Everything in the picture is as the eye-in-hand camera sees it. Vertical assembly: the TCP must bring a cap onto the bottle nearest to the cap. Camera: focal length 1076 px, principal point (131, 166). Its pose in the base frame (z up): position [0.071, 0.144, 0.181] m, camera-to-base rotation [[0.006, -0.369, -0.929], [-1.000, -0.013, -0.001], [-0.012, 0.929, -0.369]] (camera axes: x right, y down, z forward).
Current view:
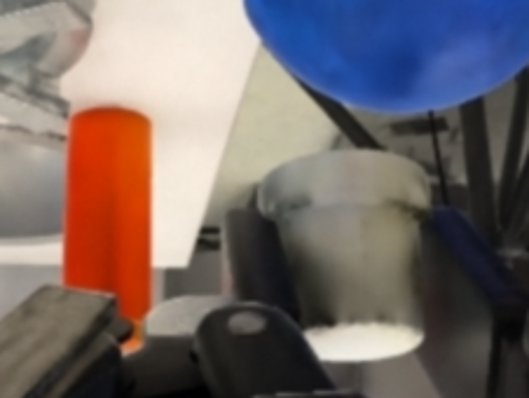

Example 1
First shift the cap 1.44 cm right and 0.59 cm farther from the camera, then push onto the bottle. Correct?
No. Tilt the cap's tail end 4° farther from the camera, pivoting on its leading end. Then make that move, and push it straight on.

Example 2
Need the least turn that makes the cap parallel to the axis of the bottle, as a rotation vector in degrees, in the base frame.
[0, -4, 0]

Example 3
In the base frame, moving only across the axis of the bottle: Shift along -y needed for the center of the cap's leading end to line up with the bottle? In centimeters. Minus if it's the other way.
+1.54

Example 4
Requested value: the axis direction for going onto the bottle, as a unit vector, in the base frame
[0.00, 0.00, -1.00]

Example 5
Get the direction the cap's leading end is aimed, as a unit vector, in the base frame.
[-0.07, 0.00, -1.00]

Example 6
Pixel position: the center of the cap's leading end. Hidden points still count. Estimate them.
(341, 185)

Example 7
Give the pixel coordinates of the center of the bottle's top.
(429, 98)

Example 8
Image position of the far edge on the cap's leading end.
(347, 217)

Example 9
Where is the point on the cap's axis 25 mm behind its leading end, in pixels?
(354, 345)

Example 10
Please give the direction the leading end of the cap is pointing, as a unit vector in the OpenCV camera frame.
[0.01, -0.90, 0.43]

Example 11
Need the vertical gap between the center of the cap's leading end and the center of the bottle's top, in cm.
1.59 cm

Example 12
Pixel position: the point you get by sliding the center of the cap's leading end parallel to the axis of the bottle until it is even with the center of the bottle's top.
(335, 90)
